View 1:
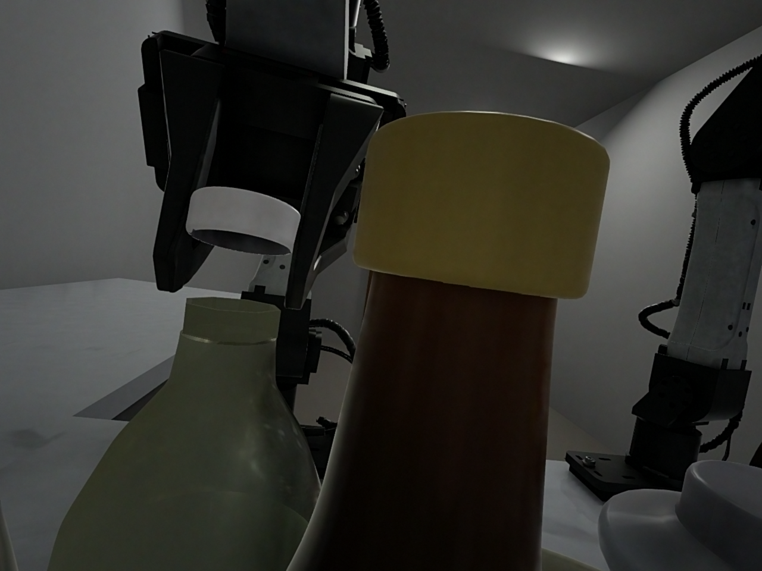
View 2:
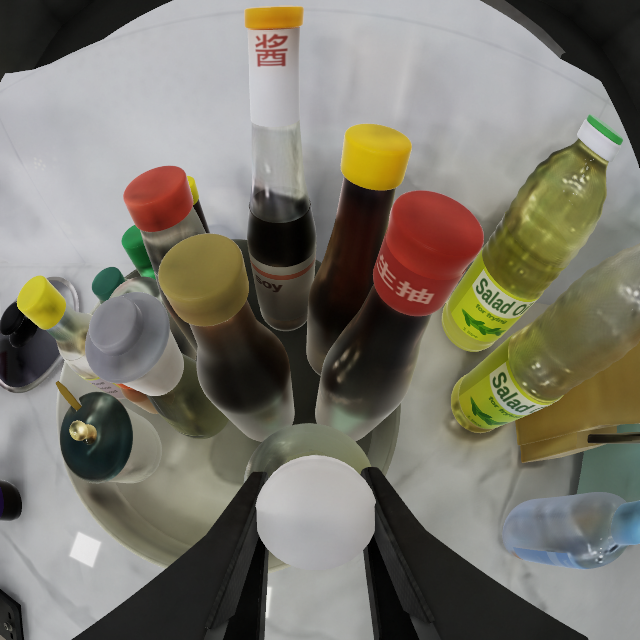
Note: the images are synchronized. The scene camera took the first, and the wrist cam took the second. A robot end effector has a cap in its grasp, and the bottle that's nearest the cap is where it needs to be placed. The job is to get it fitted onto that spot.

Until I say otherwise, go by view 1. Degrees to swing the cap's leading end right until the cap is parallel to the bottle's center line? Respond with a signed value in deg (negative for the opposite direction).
3
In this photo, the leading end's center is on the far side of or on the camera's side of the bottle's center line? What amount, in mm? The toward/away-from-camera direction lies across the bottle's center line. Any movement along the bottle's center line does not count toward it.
far side, 6.2 mm
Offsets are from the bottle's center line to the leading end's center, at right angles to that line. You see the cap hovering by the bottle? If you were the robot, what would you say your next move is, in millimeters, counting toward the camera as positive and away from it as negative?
+6.2 mm
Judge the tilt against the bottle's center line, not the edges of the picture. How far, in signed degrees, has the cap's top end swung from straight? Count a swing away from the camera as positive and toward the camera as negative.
+11°
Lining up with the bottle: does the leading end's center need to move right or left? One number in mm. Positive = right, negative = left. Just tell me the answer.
-0.3
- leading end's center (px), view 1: (242, 243)
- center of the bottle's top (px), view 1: (234, 304)
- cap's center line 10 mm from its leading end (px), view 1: (248, 211)
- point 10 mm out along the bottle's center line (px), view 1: (238, 268)
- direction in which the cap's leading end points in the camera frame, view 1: [-0.12, 0.98, -0.14]
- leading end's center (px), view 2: (315, 507)
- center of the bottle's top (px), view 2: (311, 486)
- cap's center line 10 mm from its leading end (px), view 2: (316, 517)
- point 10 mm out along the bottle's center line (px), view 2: (312, 486)
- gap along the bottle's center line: 17.0 mm
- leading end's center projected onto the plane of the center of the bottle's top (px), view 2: (313, 504)
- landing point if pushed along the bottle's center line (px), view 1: (235, 301)
